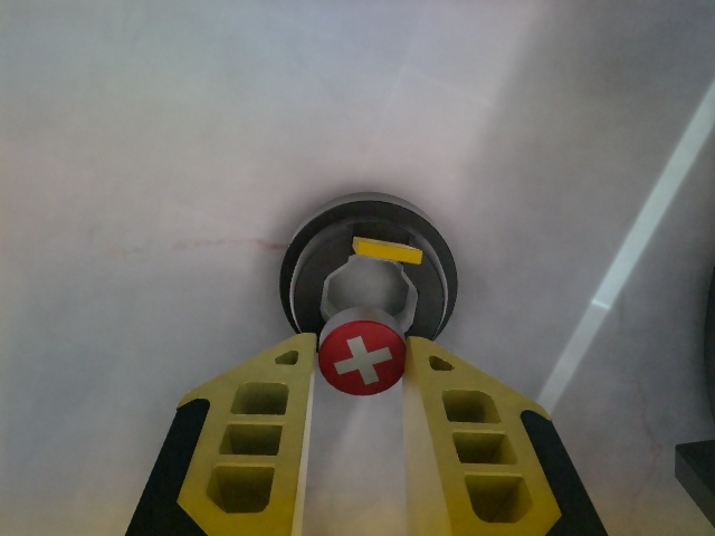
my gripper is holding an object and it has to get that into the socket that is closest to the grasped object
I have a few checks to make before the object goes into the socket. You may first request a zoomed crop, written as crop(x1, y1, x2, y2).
crop(210, 160, 470, 420)
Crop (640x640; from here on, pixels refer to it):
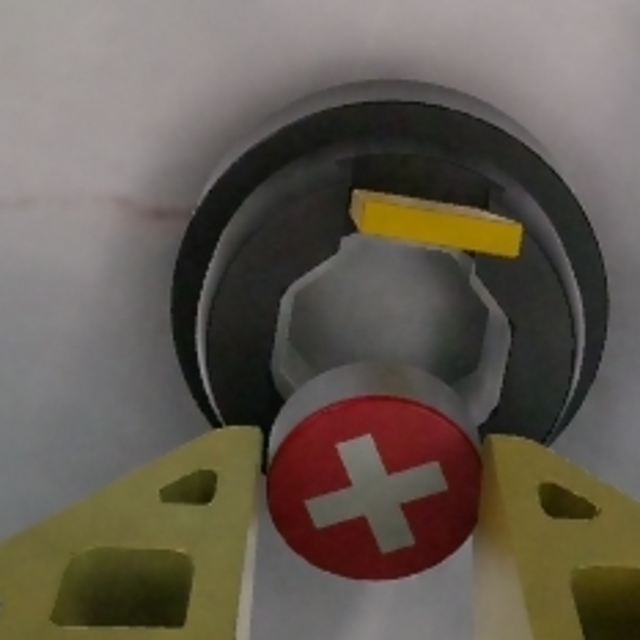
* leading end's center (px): (374, 450)
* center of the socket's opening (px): (388, 369)
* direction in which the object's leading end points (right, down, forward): [-0.02, -0.44, 0.90]
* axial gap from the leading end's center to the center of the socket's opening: 12.2 mm
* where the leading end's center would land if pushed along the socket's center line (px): (374, 404)
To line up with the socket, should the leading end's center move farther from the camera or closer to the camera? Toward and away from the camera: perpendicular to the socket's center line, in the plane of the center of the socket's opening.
closer
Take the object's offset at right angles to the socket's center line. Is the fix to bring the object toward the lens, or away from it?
Toward the lens, 4.2 mm.
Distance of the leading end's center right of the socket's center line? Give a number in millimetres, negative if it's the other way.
-1.6
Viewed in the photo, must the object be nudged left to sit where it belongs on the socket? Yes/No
No
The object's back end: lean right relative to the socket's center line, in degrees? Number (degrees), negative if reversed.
+1
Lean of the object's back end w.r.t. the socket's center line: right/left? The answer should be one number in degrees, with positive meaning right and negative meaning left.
+1
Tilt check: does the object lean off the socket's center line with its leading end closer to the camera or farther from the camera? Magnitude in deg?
closer, 8°
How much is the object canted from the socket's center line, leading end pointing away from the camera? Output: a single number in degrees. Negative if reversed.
-8
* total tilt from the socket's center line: 8°
